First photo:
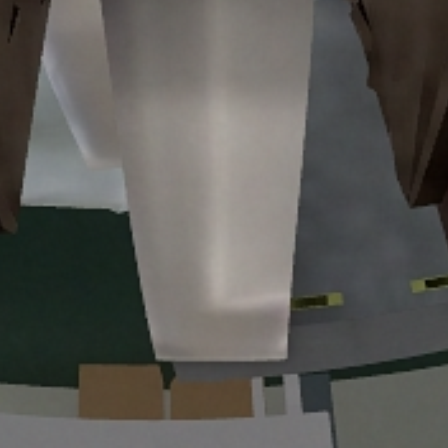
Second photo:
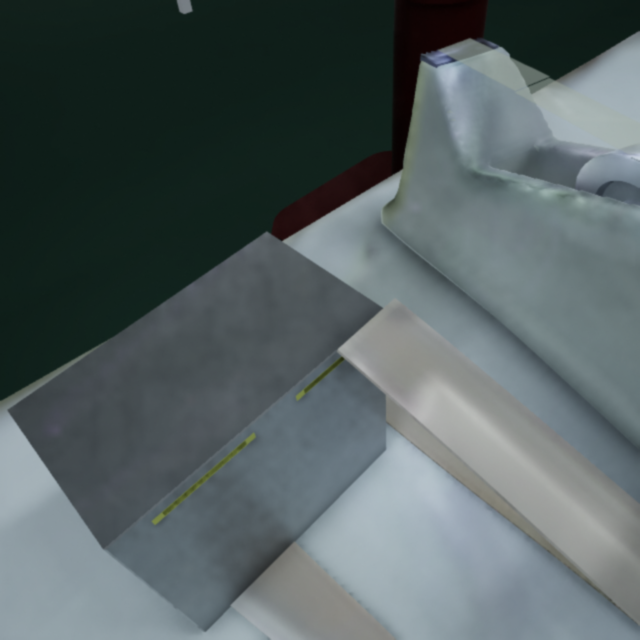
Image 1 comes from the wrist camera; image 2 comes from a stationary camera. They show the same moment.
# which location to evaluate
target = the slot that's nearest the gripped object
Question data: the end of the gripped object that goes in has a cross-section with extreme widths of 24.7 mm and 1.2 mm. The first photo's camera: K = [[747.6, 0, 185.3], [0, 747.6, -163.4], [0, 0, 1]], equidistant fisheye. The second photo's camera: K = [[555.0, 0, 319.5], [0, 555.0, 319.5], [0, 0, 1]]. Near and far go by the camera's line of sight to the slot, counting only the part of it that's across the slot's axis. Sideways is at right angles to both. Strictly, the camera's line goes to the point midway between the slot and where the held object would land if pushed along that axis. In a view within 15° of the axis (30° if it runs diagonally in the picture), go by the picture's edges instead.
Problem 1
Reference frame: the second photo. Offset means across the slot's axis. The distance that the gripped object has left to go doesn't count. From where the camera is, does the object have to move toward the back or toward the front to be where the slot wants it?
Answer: back
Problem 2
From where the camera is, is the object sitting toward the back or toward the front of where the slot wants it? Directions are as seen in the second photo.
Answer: front
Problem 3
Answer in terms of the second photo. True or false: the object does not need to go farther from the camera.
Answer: False
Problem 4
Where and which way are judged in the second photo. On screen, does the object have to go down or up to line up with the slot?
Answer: Down
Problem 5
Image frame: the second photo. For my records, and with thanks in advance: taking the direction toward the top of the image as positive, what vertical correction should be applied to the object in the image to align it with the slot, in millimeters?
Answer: -13.5 mm
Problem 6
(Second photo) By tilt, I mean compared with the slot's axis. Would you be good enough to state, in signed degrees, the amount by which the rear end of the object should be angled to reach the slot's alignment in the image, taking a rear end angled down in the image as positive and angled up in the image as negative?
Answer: -5°
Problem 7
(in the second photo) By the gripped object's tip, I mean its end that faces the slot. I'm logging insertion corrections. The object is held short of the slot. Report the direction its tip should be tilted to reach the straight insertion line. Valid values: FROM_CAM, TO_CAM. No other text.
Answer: FROM_CAM
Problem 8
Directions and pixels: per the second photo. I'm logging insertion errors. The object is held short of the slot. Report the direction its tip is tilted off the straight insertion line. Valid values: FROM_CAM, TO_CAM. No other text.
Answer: TO_CAM
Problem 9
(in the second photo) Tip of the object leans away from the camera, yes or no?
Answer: No
